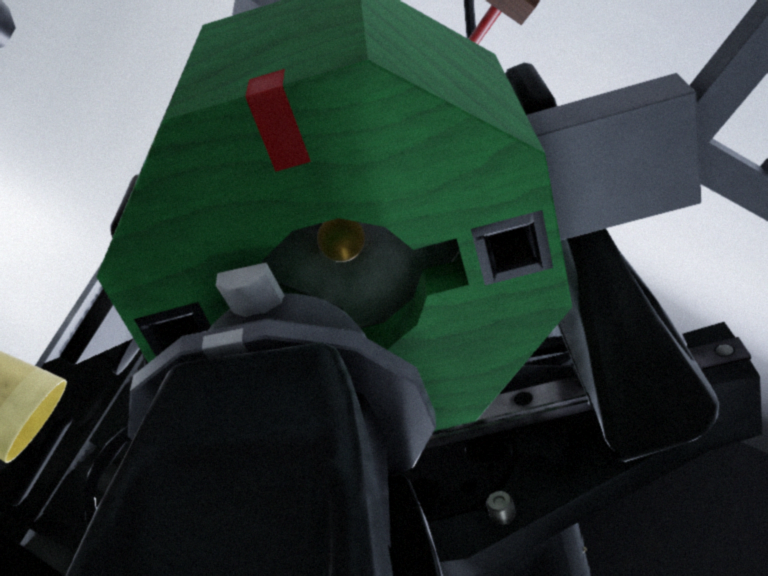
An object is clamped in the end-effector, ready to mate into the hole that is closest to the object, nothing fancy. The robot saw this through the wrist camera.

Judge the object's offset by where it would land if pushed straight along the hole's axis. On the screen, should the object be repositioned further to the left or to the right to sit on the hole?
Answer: It should be repositioned further to the right.
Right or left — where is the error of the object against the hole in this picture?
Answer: Left
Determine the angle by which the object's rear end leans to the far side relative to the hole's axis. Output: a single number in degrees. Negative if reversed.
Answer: 12
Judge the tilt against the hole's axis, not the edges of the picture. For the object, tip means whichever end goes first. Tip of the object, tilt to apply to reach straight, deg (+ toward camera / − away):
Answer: -12°
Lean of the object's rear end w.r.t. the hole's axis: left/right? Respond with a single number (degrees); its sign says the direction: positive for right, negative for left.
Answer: 0
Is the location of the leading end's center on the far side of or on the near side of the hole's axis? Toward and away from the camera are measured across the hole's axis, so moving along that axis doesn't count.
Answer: Far side
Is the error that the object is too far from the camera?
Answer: Yes
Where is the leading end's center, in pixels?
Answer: [288, 339]
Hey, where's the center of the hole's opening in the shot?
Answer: [343, 293]
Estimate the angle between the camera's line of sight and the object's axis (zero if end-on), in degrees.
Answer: 52°
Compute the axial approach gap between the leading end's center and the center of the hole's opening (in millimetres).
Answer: 4.8 mm
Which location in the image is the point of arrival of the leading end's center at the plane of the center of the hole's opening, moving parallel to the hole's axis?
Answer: [289, 319]
